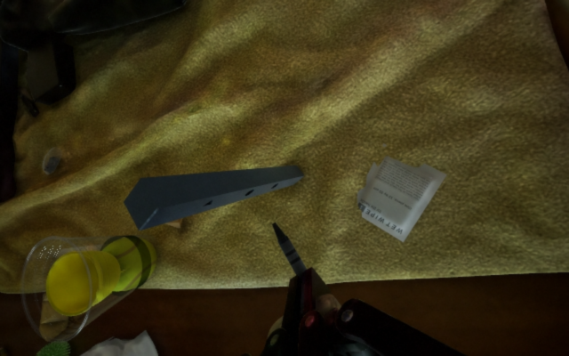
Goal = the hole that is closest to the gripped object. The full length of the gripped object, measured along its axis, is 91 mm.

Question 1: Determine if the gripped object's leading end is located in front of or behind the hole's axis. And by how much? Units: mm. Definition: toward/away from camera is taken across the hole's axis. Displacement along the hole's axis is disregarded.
Hard to tell from this view: somewhere between 9.0 mm in front and 4.0 mm behind. I'd look again from closer, or from another side.
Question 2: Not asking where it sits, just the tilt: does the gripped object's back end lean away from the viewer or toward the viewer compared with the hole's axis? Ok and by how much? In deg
toward, 3 deg
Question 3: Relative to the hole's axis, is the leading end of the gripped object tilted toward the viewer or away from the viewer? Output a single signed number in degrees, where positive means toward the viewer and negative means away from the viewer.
-3
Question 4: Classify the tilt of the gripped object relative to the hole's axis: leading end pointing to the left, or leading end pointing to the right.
right
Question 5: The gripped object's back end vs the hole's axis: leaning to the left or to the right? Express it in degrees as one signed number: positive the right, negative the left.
-5
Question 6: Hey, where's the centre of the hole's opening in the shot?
[249, 192]
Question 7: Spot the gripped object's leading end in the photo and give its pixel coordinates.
[273, 222]
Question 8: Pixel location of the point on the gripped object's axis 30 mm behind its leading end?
[296, 262]
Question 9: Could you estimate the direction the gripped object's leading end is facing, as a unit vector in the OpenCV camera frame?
[-0.51, -0.82, 0.26]
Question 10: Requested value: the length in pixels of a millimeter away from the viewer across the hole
0.3
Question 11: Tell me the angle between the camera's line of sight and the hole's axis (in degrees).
77 deg
